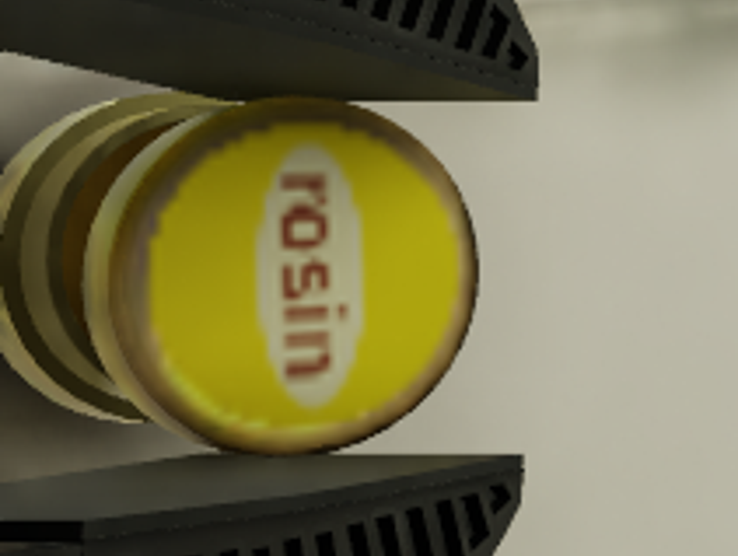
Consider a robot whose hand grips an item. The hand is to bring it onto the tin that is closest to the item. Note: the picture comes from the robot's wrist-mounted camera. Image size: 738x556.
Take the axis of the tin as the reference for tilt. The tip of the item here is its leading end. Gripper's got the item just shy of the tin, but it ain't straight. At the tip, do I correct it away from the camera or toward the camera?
Toward

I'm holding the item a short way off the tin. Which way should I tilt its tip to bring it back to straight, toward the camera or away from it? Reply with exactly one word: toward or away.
toward

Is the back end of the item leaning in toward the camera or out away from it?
toward

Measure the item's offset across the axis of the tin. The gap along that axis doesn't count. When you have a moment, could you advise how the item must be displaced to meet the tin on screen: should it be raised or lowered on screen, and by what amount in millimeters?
Raised, 2.2 mm

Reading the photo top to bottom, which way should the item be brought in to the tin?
Toward the top
